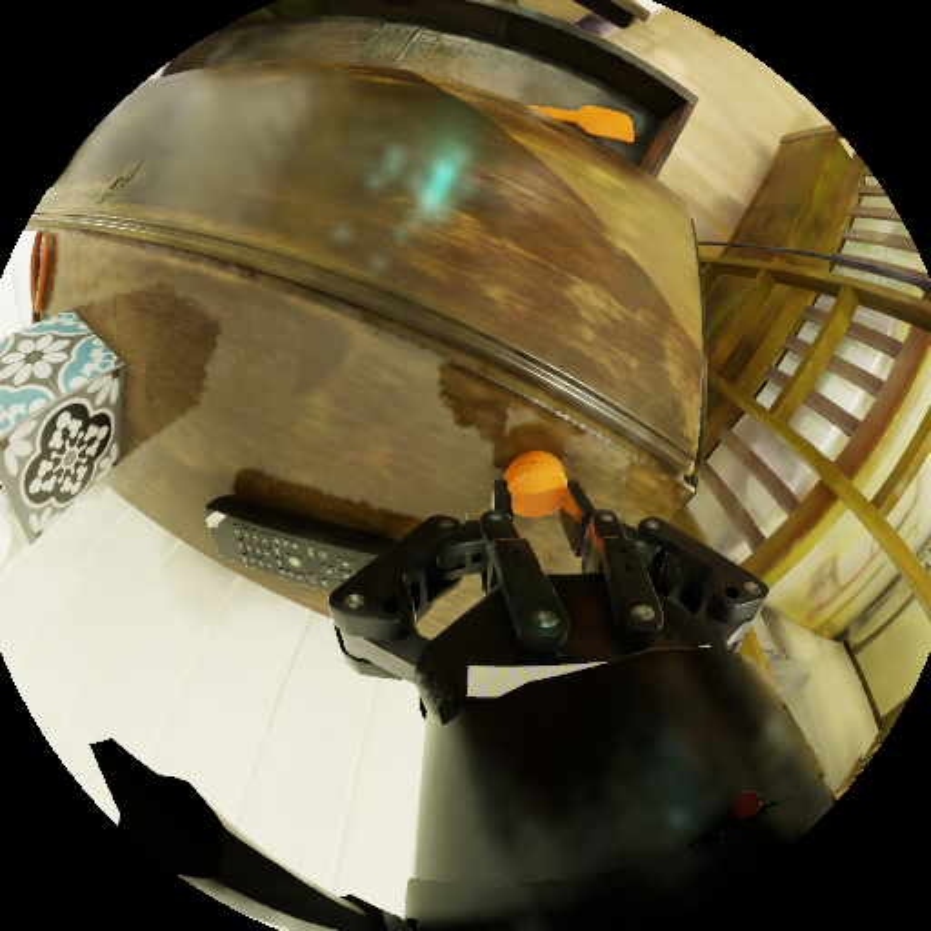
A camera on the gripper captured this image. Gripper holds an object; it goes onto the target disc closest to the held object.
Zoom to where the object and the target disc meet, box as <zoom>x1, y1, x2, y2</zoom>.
<zoom>450, 390, 640, 580</zoom>
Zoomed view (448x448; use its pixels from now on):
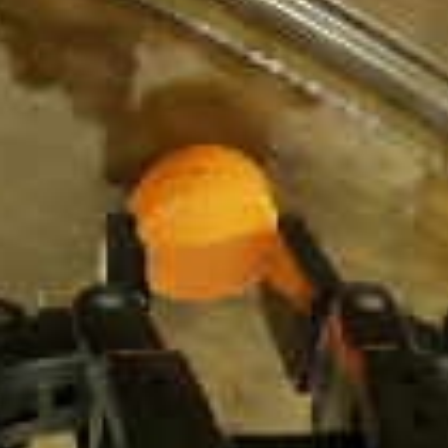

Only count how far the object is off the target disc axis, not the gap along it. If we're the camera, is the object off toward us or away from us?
toward us

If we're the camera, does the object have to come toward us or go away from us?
away from us

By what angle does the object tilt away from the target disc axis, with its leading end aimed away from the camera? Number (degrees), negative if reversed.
-8

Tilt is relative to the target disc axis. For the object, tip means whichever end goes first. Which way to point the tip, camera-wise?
Away from the camera.

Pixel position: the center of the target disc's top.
(200,233)

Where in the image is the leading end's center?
(202,227)

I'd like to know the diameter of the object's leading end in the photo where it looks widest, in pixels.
148 px

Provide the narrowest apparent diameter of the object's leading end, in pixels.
108 px

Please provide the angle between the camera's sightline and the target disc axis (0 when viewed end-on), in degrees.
36°

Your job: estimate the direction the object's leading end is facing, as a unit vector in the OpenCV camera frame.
[0.05, -0.64, 0.77]

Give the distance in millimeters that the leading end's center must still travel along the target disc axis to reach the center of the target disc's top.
3.4 mm

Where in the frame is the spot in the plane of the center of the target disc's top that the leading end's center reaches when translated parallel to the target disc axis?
(200,218)

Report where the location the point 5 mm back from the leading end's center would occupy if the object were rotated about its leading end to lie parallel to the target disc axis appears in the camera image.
(204,241)
